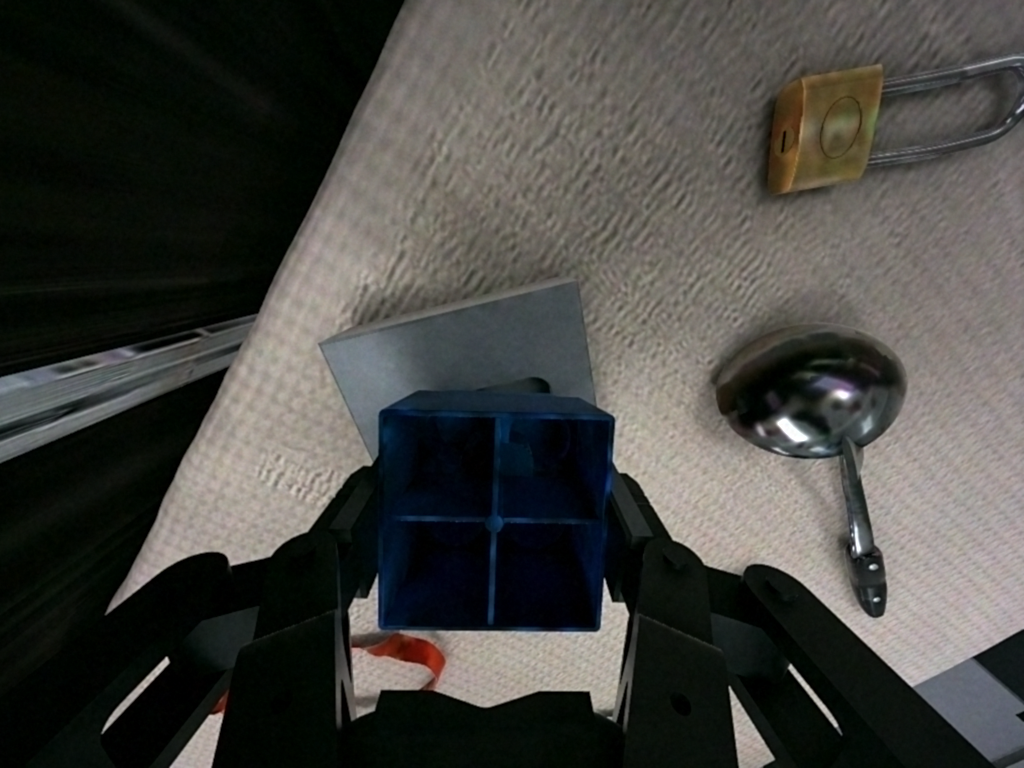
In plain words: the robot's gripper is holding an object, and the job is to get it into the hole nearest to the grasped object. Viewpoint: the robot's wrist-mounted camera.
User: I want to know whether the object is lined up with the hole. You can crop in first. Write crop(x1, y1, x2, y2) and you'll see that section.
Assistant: crop(250, 300, 670, 720)
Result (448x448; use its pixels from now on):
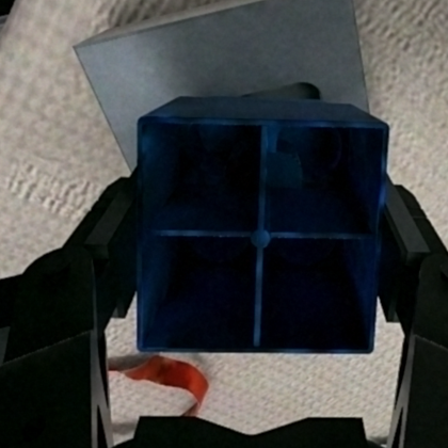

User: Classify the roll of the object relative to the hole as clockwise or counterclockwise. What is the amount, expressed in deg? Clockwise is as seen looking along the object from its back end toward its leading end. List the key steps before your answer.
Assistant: Across its leading end, its midline runs from (192, 168) to (335, 172)
Matched to the hole, that would run from (194, 187) to (333, 153)
So it's rolled about 16° clockwise
Final answer: clockwise, 16 deg

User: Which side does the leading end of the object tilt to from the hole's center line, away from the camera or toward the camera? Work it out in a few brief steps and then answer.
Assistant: If it were straight, the object would be seen about 34° from end-on
It's seen about 18° from end-on
Its back end leans 34 - 18 = 16° toward the camera, so its leading end points away from the camera
Final answer: away

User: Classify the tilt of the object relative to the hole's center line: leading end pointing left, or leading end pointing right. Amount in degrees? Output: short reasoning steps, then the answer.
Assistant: Leading end at (264, 170)
50 mm back along its center line: (261, 229)
If it were straight, that would be at (261, 272)
The difference has a component of 1.7 px left
At about 3.6 px/mm, that's 1.7 / 3.6 = 0.5 mm
Its back end leans asin(0.5 / 50) = 1° that way, so its leading end points right
Final answer: right, 1 deg

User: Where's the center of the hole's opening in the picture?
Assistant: (264, 156)

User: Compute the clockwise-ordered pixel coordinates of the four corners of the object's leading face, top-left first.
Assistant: (193, 95), (338, 100), (331, 241), (190, 238)

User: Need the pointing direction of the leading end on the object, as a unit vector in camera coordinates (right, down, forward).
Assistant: [-0.03, -0.09, 1.00]

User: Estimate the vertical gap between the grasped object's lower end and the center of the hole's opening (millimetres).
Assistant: 10.0 mm

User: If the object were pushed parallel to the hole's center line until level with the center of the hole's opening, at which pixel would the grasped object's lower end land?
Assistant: (264, 157)

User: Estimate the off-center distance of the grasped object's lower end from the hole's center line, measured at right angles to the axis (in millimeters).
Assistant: 0.3 mm
